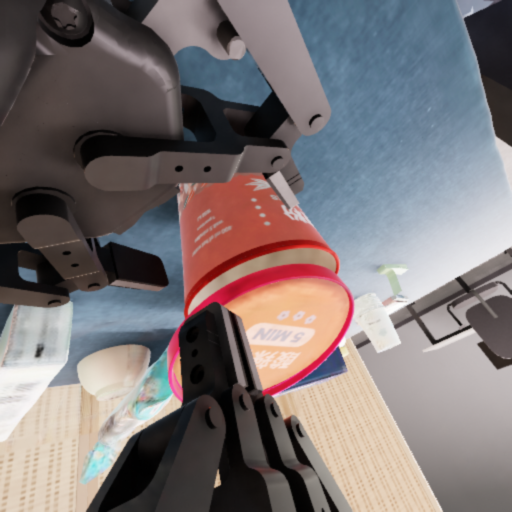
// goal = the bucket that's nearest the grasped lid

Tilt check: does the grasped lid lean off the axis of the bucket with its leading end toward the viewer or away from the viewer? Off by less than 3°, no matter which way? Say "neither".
Away
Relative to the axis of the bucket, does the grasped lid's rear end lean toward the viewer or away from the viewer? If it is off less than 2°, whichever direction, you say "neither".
Toward
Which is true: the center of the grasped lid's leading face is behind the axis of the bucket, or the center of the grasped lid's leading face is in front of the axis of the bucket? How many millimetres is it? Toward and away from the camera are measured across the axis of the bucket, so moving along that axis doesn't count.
1 mm behind
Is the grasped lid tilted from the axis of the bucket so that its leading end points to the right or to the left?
Left
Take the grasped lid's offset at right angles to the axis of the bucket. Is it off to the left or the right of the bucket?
left
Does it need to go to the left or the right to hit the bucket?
right
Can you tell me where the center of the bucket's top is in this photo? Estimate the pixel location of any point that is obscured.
(266, 297)
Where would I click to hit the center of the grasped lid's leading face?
(263, 334)
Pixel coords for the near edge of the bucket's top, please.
(253, 255)
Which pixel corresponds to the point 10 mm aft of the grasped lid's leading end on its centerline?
(269, 348)
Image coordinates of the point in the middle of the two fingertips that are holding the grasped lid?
(213, 331)
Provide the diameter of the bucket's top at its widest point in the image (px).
165
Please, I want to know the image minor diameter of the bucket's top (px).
67
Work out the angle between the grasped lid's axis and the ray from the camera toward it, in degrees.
59
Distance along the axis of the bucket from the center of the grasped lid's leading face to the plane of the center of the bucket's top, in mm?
24 mm
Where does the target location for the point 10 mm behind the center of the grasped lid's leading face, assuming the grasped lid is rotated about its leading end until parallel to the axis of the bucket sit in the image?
(268, 349)
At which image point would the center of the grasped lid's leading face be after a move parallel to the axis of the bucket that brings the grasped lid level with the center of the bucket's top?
(252, 303)
